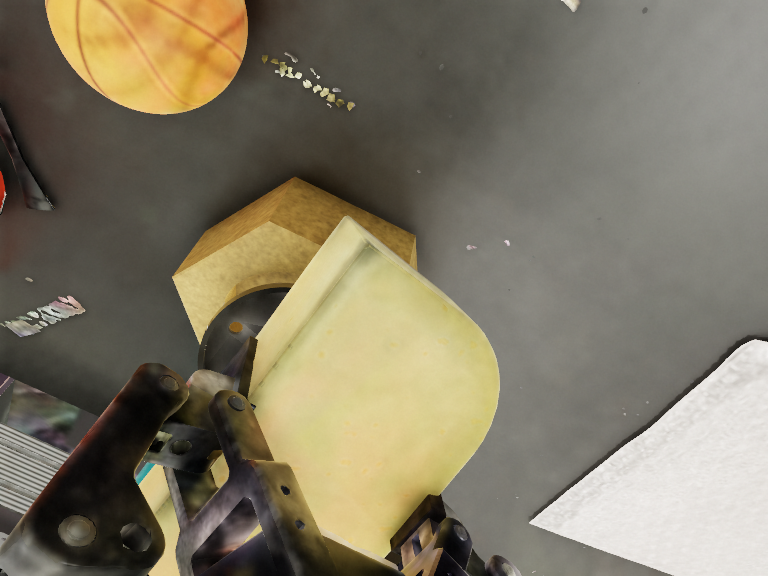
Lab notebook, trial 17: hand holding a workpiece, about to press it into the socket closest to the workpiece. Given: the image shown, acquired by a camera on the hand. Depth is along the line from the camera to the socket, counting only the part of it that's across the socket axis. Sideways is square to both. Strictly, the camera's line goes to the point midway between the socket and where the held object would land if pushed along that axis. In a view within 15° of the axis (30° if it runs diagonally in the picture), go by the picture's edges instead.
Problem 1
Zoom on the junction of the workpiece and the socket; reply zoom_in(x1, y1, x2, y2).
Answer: zoom_in(70, 186, 460, 576)
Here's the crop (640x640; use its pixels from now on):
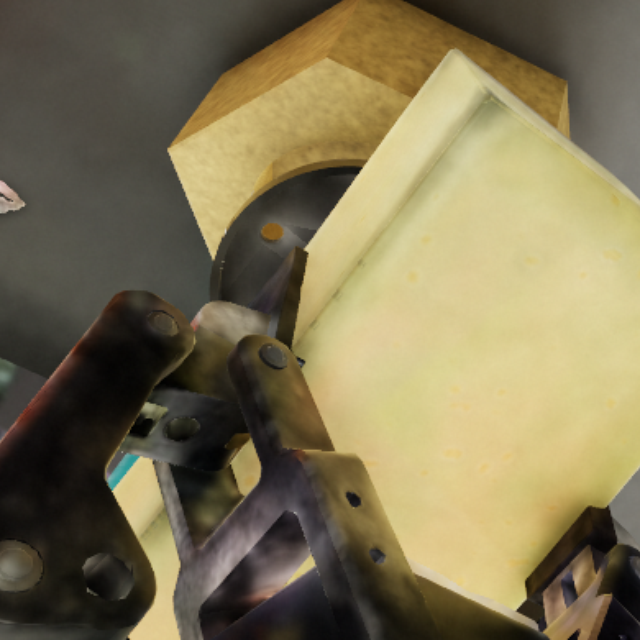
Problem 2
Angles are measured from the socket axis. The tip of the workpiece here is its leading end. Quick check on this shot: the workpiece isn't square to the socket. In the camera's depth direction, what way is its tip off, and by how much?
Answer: Away from the camera, 27°
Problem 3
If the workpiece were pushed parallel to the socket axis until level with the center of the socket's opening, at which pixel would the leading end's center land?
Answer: x=369, y=233
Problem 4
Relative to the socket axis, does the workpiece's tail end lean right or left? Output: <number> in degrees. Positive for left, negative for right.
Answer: -9
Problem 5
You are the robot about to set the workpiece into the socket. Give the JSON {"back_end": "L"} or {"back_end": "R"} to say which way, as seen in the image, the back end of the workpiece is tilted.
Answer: {"back_end": "R"}
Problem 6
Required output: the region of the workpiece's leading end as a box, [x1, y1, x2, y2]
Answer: [213, 157, 479, 395]
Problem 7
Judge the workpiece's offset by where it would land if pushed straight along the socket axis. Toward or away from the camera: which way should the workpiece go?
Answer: Away from the camera
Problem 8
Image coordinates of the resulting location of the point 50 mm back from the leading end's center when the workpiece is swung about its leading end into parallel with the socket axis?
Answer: x=282, y=445
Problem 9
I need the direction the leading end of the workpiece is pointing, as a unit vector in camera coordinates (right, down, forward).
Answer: [-0.17, -0.31, 0.93]
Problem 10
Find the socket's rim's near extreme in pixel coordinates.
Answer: x=407, y=154
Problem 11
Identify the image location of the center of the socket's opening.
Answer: x=371, y=241
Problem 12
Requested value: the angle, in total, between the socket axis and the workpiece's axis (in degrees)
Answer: 28°
